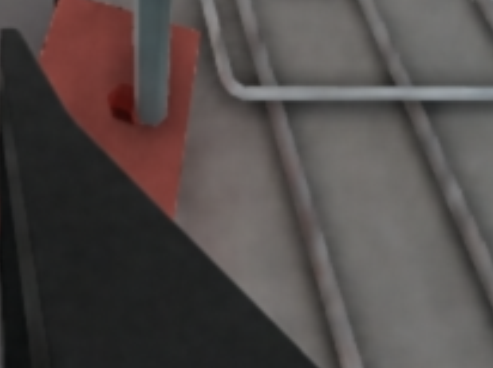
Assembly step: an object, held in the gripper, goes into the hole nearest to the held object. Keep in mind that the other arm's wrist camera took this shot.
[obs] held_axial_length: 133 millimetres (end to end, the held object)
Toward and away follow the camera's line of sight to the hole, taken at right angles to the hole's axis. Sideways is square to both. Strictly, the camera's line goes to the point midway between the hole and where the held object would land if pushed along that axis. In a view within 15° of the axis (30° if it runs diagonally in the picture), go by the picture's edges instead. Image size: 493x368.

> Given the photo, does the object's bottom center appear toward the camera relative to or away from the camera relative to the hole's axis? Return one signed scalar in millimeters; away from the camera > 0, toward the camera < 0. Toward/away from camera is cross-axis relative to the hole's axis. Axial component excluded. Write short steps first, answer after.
Bottom at (150, 112), hole at (127, 103)
Gap along the axis ≈ 3.5 mm
Pushed straight in, it lands at (147, 117)
Its miss has a component of 1.6 px toward the camera
Scale that way ≈ 3.33 px/mm
Offset = 1.6 / 3.33 = 0.5 mm
=> -0.5
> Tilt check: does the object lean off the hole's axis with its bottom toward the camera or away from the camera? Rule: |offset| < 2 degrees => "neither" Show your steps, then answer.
Bottom at (150, 112)
30 mm back along its center line: (151, 41)
If it were straight, that would be at (177, 64)
The difference has a component of 10.2 px away from the camera
At about 3.63 px/mm, that's 10.2 / 3.63 = 2.8 mm
Its rear end leans asin(2.8 / 30) = 5° that way, so its bottom points toward the camera
=> Toward
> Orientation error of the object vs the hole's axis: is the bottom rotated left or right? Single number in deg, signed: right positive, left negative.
15
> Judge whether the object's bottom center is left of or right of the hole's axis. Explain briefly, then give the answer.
Bottom at (150, 112), hole at (127, 103)
Gap along the axis ≈ 3.5 mm
Pushed straight in, it lands at (147, 117)
Its miss has a component of 24.6 px right
Scale that way ≈ 3.76 px/mm
Offset = 24.6 / 3.76 = 6.5 mm
=> Right
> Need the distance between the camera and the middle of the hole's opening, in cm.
18.5 cm
